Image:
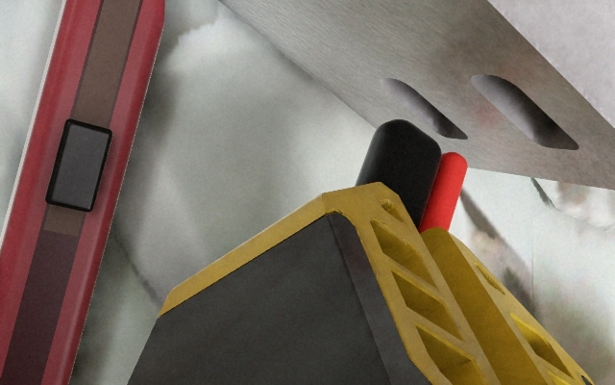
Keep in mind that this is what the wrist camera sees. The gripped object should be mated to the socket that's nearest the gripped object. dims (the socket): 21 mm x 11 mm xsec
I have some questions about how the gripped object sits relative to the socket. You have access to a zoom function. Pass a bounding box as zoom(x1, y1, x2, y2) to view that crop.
zoom(310, 50, 510, 250)
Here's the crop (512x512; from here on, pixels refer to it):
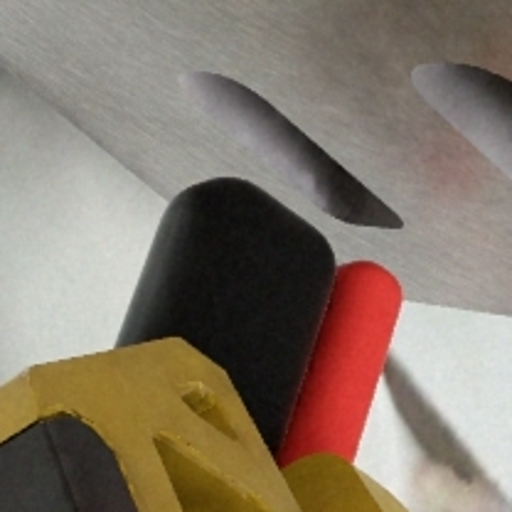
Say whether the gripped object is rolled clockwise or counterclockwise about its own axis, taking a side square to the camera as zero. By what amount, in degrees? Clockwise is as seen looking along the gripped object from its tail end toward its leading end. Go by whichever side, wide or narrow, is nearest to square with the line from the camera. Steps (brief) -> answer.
Across its leading end, its midline runs from (204, 166) to (375, 290)
Square to the camera, that would run from (177, 193) to (410, 267)
So it's rolled about 35° clockwise
Answer: clockwise, 35°
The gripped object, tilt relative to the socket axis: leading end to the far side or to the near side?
far side
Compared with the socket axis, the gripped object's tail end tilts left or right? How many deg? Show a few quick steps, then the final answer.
Leading end at (292, 230)
10 mm back along its center line: (255, 341)
If it were straight, that would be at (225, 337)
The difference has a component of 26.6 px right
At about 13.17 px/mm, that's 26.6 / 13.17 = 2.0 mm
Its tail end leans asin(2.0 / 10) = 12° that way, so its leading end points left
Answer: right, 12°
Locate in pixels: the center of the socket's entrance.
(287, 151)
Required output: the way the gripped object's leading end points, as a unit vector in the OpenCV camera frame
[0.34, -0.87, 0.36]
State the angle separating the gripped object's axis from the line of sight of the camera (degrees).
62°
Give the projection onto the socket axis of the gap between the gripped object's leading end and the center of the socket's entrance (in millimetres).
5.4 mm
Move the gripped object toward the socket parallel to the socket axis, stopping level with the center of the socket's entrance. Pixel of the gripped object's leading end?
(328, 172)
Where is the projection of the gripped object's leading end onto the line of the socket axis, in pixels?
(251, 208)
